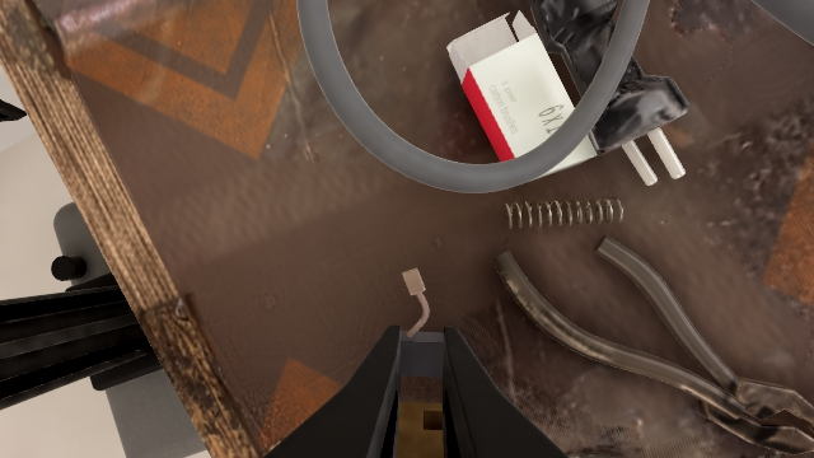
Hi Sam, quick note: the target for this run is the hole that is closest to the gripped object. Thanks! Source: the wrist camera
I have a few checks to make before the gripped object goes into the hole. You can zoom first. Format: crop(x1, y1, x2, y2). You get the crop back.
crop(260, 208, 510, 458)
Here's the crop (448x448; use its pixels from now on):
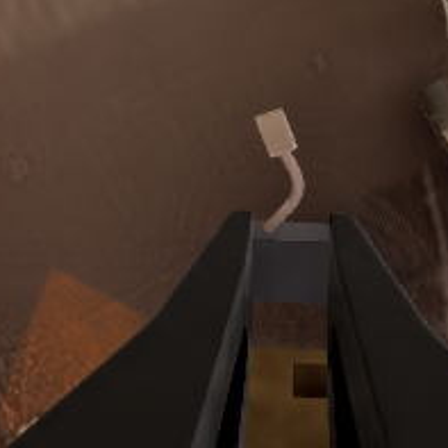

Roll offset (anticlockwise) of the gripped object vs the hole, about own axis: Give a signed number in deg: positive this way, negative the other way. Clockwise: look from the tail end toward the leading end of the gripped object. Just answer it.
-5

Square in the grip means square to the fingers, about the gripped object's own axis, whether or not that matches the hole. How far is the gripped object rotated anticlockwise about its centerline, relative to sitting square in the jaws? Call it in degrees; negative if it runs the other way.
-6

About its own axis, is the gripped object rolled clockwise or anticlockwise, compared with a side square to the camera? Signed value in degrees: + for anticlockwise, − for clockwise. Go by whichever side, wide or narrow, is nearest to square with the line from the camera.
-6
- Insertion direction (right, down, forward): [0.01, 0.94, 0.35]
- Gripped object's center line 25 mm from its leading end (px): [288, 132]
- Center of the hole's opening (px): [339, 381]
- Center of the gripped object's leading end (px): [290, 293]
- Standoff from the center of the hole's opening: 24.1 mm

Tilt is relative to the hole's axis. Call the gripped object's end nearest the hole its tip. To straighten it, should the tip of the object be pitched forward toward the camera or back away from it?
The tip should be pitched back away from the camera.

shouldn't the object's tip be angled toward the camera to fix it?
no

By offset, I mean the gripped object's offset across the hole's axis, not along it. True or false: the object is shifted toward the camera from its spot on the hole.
True

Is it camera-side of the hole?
Yes.
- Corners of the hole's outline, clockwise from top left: [293, 362], [383, 365], [387, 400], [292, 397]

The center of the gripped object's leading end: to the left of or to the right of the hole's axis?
Left

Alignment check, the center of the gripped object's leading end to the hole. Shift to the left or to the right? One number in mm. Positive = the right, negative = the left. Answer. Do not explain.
+7.7
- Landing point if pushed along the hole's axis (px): [289, 422]
